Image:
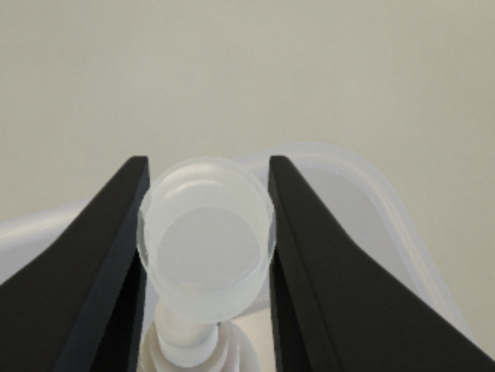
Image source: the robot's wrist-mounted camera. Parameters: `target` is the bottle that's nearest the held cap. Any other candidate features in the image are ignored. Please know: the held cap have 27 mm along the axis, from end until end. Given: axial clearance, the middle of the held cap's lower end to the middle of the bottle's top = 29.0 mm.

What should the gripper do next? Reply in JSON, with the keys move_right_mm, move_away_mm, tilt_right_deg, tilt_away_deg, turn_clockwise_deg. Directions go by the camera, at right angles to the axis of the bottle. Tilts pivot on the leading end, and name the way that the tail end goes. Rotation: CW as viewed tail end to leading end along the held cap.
{"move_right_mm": -5.5, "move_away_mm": 2.1, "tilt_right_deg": 1, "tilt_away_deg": 13, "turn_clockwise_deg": 0}
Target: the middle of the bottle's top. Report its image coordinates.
(185, 312)
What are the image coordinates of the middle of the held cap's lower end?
(209, 259)
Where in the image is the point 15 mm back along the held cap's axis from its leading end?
(207, 240)
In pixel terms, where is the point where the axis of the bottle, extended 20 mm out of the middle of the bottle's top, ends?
(180, 273)
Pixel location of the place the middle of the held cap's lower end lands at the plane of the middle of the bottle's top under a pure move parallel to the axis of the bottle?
(212, 319)
